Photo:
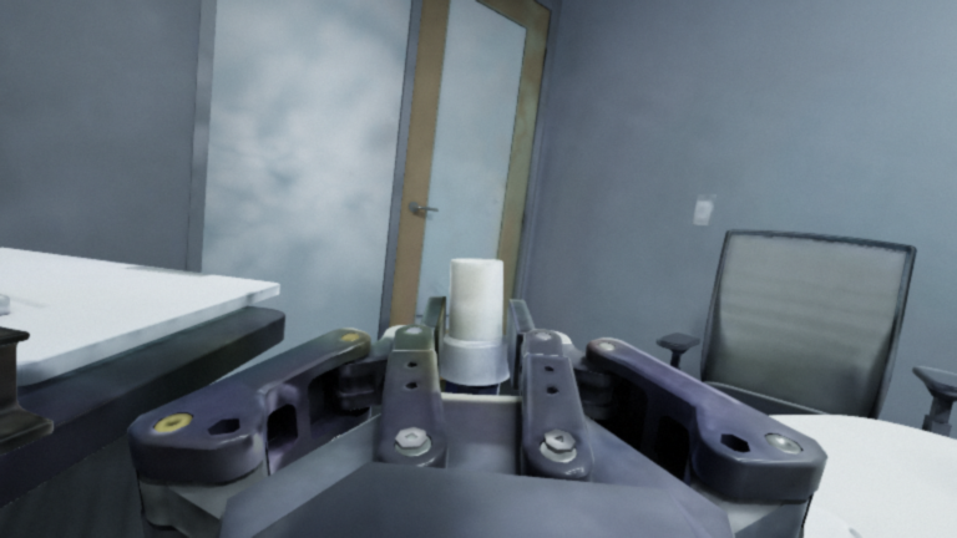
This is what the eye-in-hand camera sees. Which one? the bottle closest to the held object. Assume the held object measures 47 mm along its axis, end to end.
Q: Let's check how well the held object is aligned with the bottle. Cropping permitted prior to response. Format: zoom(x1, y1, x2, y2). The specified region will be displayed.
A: zoom(370, 220, 580, 430)
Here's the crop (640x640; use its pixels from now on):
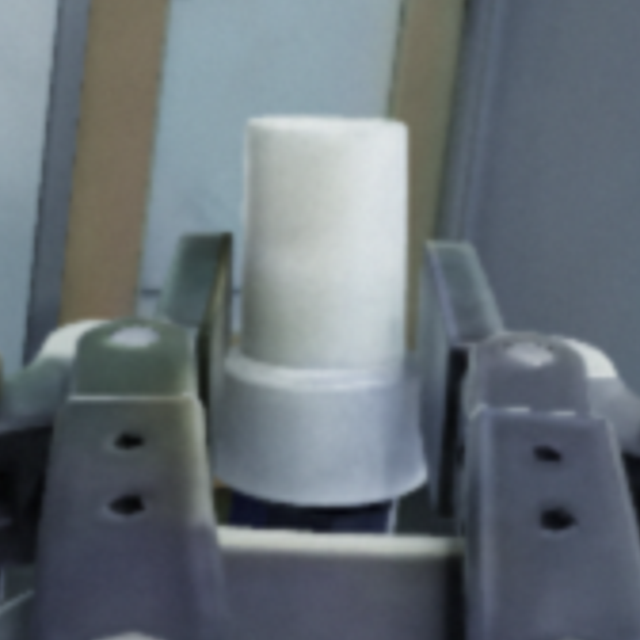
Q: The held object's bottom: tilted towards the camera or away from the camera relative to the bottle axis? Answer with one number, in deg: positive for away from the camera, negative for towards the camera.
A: -1
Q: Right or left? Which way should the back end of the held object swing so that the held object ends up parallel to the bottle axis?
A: right
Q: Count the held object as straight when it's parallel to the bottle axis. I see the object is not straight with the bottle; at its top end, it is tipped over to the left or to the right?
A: It is tipped to the left.
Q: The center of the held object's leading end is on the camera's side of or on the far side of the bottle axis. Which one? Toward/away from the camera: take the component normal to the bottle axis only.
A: camera's side
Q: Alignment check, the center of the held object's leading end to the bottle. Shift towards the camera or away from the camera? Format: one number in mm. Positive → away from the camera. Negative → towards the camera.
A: 4.2
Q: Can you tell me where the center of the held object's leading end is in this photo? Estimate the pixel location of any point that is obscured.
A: (320, 469)
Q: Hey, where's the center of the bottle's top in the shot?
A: (317, 485)
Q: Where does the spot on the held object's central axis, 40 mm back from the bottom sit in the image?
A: (326, 174)
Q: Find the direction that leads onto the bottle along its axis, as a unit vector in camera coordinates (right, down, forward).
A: [-0.12, 0.99, 0.09]
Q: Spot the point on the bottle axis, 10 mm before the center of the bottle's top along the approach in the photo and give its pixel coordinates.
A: (326, 415)
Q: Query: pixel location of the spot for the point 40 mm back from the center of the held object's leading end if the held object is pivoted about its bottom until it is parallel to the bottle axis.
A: (357, 177)
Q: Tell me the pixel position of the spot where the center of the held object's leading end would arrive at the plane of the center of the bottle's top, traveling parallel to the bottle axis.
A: (316, 496)
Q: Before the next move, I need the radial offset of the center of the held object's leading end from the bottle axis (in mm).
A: 4.2 mm
